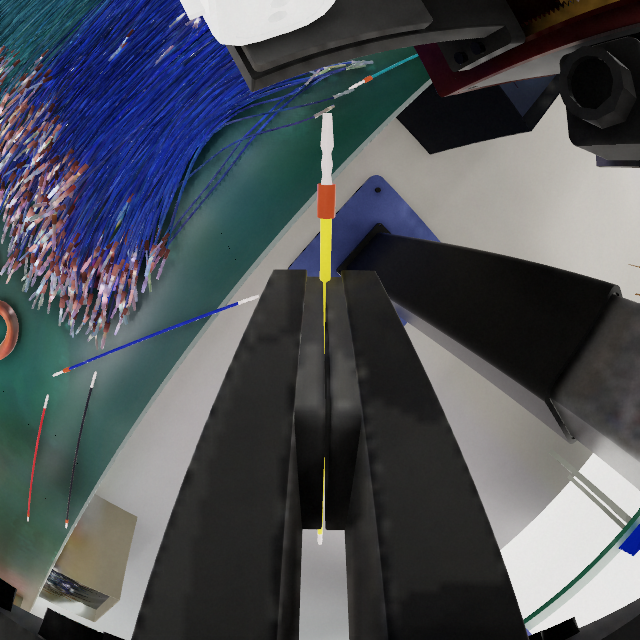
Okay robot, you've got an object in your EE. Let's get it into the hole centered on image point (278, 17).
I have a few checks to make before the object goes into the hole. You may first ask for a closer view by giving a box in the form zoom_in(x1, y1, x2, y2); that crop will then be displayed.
zoom_in(180, 0, 530, 350)
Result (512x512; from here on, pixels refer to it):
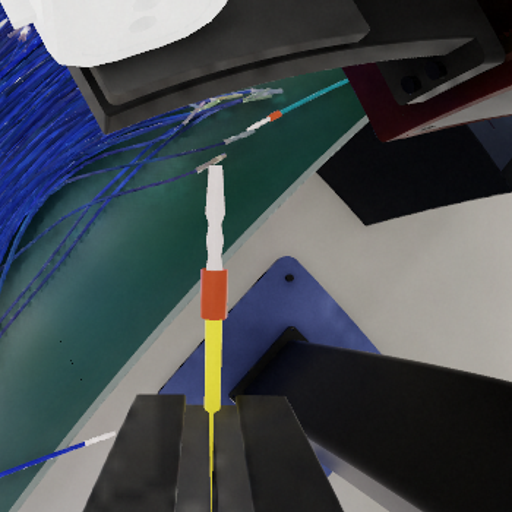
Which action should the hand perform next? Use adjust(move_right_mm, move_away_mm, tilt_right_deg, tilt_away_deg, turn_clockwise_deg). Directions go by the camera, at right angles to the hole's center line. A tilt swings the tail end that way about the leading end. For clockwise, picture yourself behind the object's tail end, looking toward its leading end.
adjust(0.3, -6.9, 26, -5, 0)
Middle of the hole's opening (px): (143, 26)
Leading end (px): (215, 165)
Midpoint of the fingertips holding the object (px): (209, 490)
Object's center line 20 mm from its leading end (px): (213, 336)
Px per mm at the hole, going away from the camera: 4.4
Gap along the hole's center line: 16 mm
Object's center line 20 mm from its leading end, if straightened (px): (288, 326)
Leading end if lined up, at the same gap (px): (213, 152)
